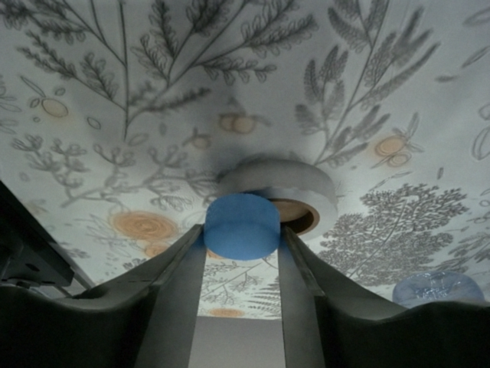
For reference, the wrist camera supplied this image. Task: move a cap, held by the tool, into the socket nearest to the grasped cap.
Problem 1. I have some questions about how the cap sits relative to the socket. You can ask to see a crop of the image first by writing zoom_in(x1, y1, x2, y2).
zoom_in(120, 70, 380, 330)
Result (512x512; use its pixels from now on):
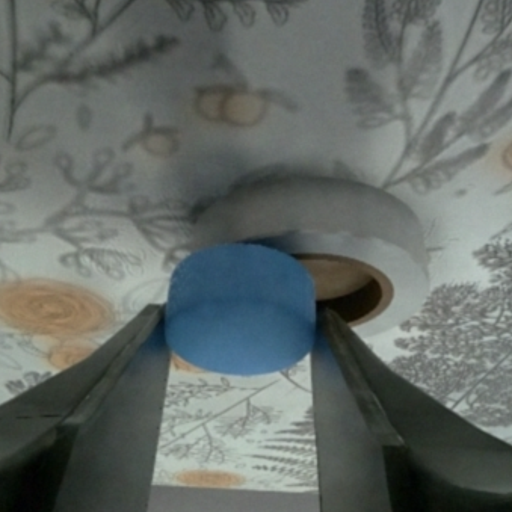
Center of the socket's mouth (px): (307, 297)
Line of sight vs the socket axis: 62 deg
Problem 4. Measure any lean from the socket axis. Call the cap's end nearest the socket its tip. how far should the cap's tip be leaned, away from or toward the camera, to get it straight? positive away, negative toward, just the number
-7°
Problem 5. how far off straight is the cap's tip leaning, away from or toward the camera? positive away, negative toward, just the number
+7°
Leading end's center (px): (241, 287)
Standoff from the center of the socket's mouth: 4 mm
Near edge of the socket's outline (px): (310, 259)
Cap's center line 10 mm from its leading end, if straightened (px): (240, 328)
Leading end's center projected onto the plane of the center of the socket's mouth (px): (242, 272)
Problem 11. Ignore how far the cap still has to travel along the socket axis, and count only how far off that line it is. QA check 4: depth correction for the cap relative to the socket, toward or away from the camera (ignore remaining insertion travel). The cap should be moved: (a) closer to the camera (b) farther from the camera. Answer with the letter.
b
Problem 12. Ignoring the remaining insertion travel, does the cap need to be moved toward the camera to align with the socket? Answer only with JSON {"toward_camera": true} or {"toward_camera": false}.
{"toward_camera": false}
